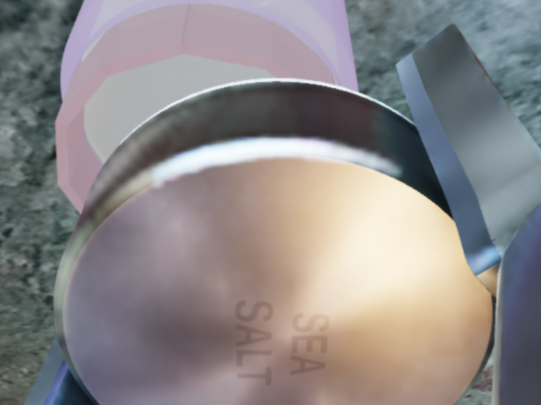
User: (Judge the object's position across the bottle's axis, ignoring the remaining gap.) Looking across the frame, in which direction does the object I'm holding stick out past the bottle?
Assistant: To the right.

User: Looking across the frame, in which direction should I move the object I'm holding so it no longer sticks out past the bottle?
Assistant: To the left.

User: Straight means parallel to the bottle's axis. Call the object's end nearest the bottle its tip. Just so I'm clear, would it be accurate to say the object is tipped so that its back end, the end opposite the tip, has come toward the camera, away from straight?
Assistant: Yes

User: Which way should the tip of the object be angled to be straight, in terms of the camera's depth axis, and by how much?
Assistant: Toward the camera, 11°

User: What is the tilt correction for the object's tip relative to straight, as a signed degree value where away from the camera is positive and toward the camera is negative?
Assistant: -11°
